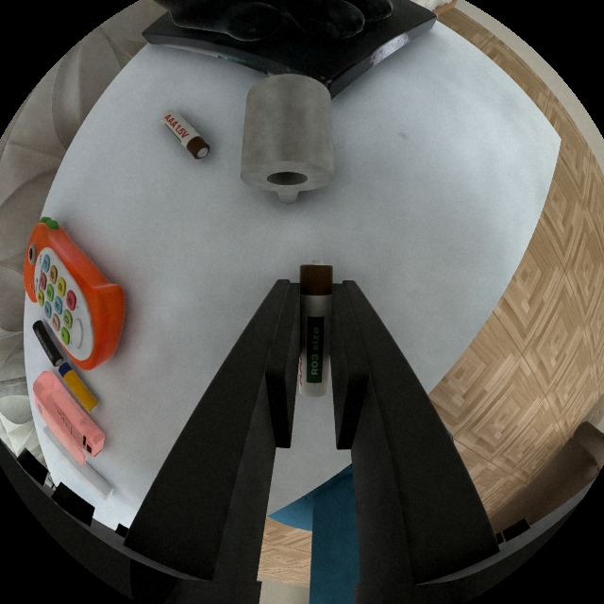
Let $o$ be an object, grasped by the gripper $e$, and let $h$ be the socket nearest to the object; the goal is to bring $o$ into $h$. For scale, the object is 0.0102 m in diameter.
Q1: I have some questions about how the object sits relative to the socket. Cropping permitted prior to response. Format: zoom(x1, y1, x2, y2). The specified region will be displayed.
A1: zoom(120, 100, 450, 430)
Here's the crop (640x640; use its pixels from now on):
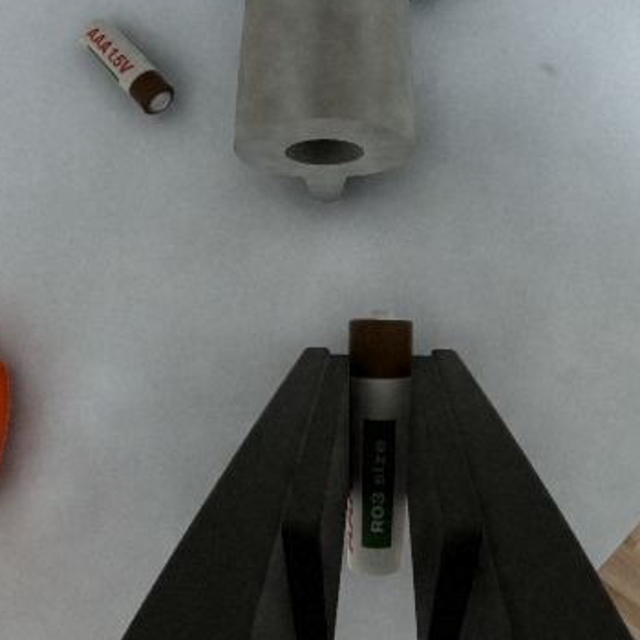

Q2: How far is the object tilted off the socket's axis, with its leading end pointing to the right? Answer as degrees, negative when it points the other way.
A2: 1

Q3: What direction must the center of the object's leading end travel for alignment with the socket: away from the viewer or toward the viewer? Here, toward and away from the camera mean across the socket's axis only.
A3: away

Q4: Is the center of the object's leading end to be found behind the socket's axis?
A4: no

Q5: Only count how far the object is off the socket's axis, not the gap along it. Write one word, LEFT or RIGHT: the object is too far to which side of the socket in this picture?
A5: RIGHT

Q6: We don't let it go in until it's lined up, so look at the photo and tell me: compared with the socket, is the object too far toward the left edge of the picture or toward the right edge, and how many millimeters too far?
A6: Toward the right edge, 9.0 mm

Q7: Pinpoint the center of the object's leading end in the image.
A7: (380, 310)

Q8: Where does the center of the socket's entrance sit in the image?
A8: (324, 153)

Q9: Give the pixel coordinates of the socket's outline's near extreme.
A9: (322, 139)

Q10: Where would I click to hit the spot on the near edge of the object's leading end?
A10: (382, 310)

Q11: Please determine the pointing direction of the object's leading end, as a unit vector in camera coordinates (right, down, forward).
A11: [0.01, -0.98, -0.19]

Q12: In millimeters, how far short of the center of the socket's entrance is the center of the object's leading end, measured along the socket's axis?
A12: 26.8 mm

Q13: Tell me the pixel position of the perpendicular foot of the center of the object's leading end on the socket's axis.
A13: (324, 310)

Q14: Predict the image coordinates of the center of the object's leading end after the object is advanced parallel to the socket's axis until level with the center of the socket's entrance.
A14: (379, 145)
